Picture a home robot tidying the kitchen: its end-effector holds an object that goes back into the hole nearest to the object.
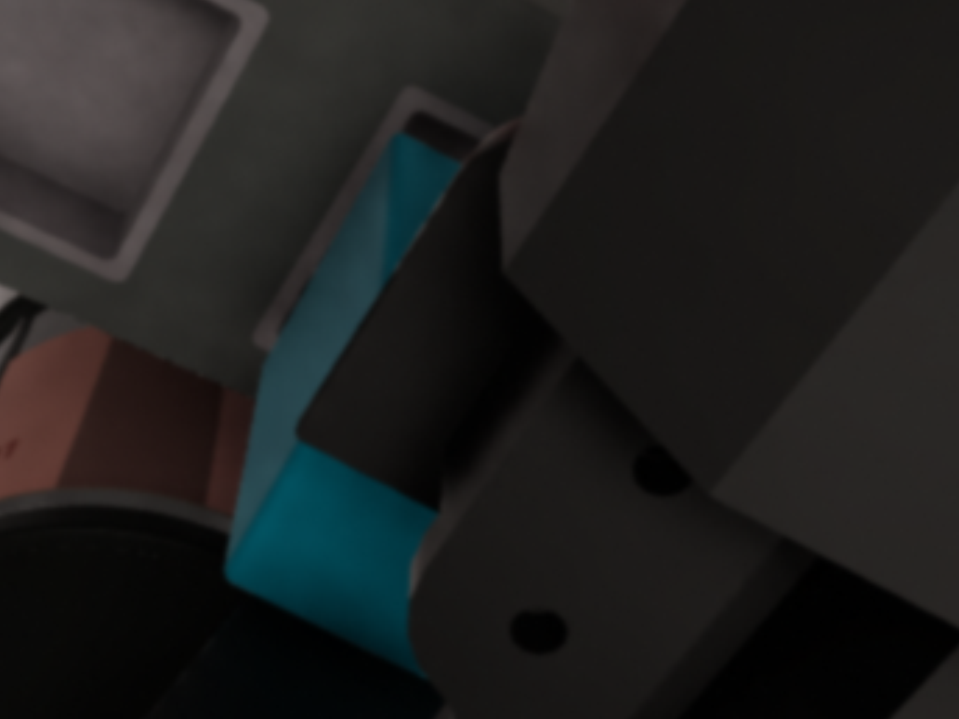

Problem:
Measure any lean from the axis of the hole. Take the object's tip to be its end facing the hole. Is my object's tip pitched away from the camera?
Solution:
Yes.
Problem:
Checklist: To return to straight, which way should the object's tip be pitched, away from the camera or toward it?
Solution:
The tip should be pitched 6° toward the camera.
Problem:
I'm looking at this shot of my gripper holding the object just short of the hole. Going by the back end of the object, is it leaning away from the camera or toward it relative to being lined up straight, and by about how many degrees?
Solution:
Toward the camera, 6°
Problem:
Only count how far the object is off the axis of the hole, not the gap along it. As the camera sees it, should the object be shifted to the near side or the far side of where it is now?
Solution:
the far side
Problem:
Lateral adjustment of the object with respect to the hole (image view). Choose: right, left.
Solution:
Right
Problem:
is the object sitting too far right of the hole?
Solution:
no
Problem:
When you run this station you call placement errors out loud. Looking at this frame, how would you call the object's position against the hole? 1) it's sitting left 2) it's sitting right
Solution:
1
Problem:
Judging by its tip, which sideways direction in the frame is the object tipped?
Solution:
Right
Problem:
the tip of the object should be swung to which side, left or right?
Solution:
left
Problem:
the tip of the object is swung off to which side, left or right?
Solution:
right
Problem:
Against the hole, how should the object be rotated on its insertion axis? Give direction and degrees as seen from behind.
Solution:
Clockwise 2°
